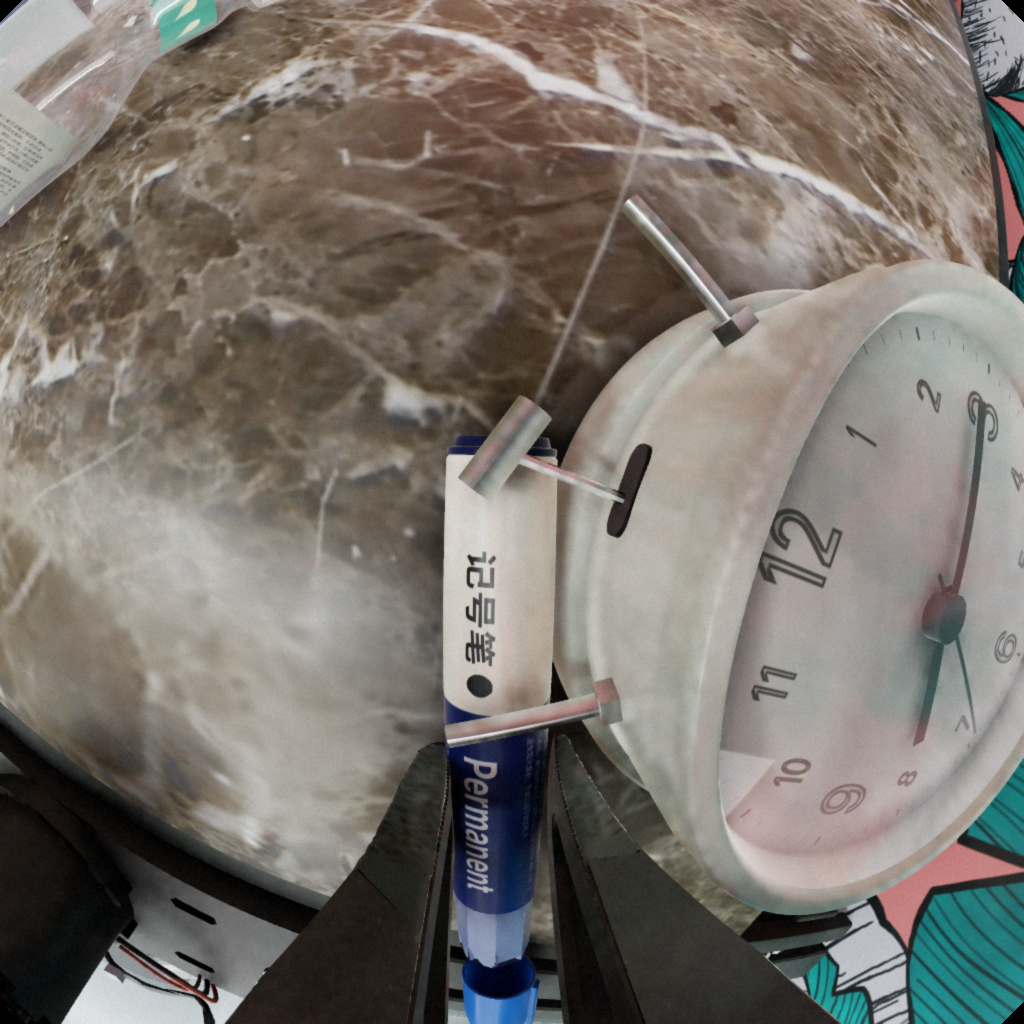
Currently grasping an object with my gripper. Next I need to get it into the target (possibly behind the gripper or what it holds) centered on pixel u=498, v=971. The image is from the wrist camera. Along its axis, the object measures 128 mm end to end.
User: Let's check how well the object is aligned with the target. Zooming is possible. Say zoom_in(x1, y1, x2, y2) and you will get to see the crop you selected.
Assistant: zoom_in(310, 704, 630, 1024)
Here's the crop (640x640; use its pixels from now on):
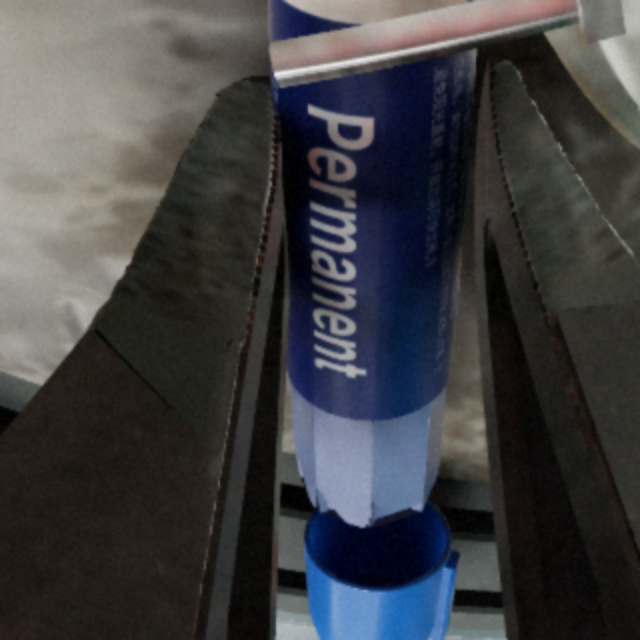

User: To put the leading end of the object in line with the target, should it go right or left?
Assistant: right

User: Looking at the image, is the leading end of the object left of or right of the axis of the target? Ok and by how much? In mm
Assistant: left, 1.6 mm

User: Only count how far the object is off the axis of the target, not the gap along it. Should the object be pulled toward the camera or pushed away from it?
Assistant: pulled

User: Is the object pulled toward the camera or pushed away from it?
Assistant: pushed

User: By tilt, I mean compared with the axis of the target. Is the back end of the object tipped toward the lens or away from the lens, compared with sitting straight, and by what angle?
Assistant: Toward the lens, 3°

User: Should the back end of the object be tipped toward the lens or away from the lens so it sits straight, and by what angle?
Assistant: Away from the lens, 3°

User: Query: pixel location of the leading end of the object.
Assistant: [368, 476]

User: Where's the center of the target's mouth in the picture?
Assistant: [377, 535]

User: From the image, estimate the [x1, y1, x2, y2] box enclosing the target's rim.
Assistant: [309, 488, 445, 585]

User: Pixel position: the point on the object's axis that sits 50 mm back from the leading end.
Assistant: [371, 234]

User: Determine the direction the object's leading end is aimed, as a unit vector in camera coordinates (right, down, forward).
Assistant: [-0.03, 0.99, 0.12]

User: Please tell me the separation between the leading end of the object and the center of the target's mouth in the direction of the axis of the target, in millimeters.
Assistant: 14.2 mm

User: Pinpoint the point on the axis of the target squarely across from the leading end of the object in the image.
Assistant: [380, 485]

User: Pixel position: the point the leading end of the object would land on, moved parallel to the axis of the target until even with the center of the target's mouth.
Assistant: [367, 527]
